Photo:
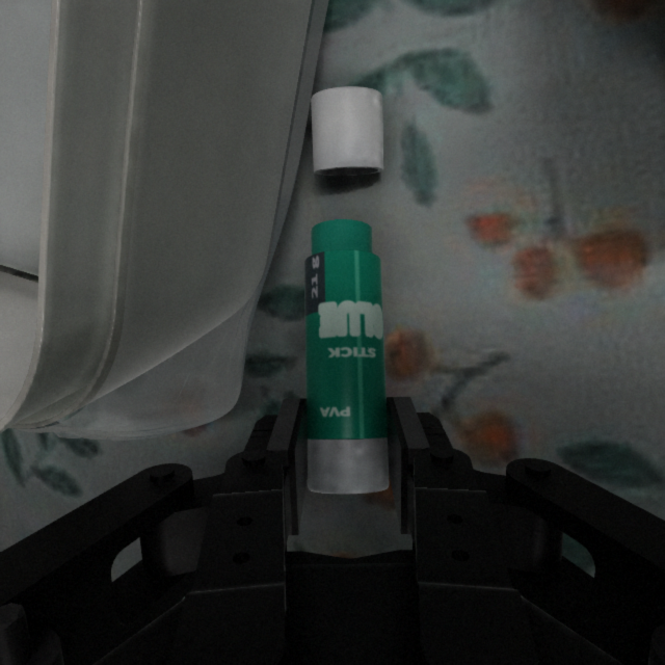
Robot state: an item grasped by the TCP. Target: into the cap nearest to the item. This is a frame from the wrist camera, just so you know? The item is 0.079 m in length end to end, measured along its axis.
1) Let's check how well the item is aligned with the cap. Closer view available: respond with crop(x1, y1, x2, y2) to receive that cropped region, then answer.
crop(90, 90, 450, 450)
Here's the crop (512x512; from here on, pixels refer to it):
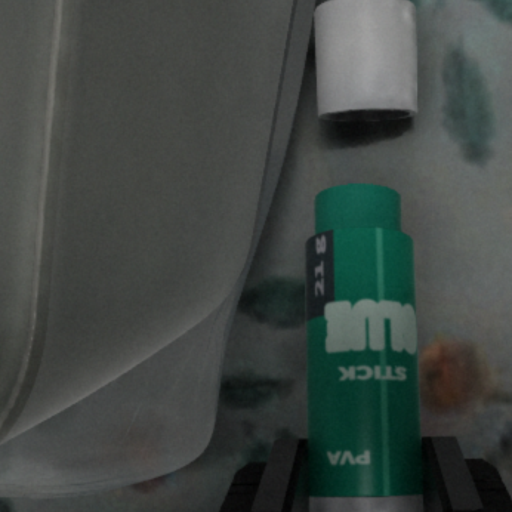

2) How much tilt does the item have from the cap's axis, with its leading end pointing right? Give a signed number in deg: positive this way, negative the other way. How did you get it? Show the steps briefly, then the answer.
Leading end at (357, 199)
50 mm back along its center line: (363, 424)
If it were straight, that would be at (364, 416)
The difference has a component of 0.2 px left
At about 4.48 px/mm, that's 0.2 / 4.48 = 0.0 mm
Its rear end leans asin(0.0 / 50) = 0° that way
Answer: 0

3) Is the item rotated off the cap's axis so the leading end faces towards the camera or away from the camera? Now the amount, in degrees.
away, 20°

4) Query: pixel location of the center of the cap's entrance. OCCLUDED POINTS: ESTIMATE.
(367, 115)

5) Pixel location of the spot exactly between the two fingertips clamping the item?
(365, 494)

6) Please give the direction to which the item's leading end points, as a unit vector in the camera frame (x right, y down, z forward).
[-0.02, -0.99, 0.17]

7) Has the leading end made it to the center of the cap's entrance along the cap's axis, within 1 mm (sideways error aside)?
no
